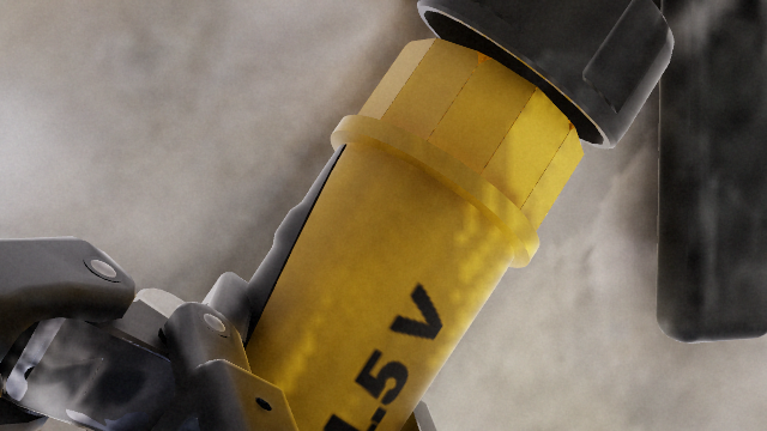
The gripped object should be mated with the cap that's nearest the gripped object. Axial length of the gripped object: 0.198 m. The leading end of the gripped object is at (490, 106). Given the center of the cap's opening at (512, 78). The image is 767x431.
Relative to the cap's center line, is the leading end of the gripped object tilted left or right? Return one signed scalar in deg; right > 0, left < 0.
-3
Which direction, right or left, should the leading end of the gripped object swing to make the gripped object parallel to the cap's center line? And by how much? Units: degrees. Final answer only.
Right, 3°
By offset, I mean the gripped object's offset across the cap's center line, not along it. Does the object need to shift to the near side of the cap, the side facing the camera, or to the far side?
near
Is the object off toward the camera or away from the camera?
away from the camera
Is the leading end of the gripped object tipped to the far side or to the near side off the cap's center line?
Far side
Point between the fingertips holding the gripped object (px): (300, 371)
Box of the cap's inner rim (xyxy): [424, 10, 604, 143]
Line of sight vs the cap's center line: 81°
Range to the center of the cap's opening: 18.4 cm
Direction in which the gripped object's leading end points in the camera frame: [0.55, -0.82, 0.19]
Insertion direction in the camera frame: [0.59, -0.80, -0.07]
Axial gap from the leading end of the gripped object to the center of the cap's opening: 7 mm
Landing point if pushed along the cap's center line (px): (509, 80)
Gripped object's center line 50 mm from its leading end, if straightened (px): (356, 287)
